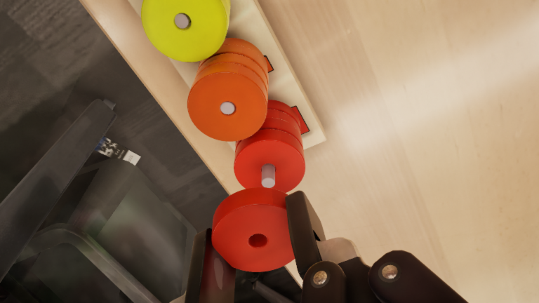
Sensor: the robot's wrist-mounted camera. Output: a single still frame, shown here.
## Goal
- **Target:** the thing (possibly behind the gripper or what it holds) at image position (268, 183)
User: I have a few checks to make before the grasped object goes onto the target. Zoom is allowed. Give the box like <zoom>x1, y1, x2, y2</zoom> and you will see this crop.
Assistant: <zoom>160, 113, 350, 303</zoom>
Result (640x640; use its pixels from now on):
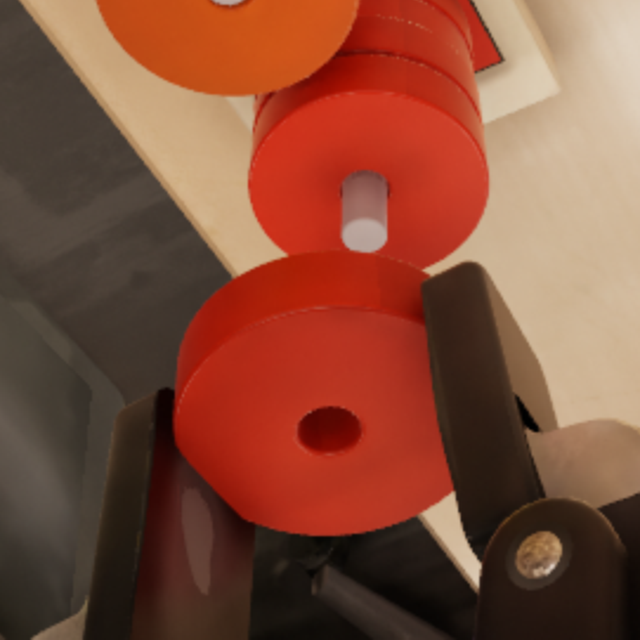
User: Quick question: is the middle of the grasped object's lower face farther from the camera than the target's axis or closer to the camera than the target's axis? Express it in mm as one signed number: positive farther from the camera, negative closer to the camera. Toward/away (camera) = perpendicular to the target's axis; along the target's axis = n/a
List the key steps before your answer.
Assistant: Leading end at (330, 367), target at (364, 236)
Gap along the axis ≈ 35.0 mm
Pushed straight on, it lands at (336, 189)
Its miss has a component of 46.5 px closer to the camera
Scale that way ≈ 5.37 px/mm
Offset = 46.5 / 5.37 = 8.7 mm
So: -8.7
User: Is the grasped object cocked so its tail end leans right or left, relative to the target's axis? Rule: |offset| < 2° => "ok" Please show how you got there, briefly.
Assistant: Leading end at (330, 367)
10 mm back along its center line: (334, 427)
If it were straight, that would be at (329, 430)
The difference has a component of 5.4 px right
At about 8.67 px/mm, that's 5.4 / 8.67 = 0.6 mm
Its tail end leans asin(0.6 / 10) = 3° that way, so its leading end points left
So: right
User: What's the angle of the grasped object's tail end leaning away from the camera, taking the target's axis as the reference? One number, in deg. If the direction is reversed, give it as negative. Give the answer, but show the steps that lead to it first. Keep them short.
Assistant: Leading end at (330, 367)
10 mm back along its center line: (334, 427)
If it were straight, that would be at (329, 430)
The difference has a component of 2.8 px closer to the camera
At about 5.93 px/mm, that's 2.8 / 5.93 = 0.5 mm
Its tail end leans asin(0.5 / 10) = 3° that way, so its leading end points farther from the camera
So: -3
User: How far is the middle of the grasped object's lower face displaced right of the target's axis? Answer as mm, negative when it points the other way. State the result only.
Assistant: -4.1
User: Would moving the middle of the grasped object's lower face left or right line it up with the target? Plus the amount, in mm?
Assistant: 4.1 mm right
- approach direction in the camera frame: [0.00, -0.58, 0.81]
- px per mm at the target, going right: 6.8
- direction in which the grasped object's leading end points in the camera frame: [-0.06, -0.54, 0.84]
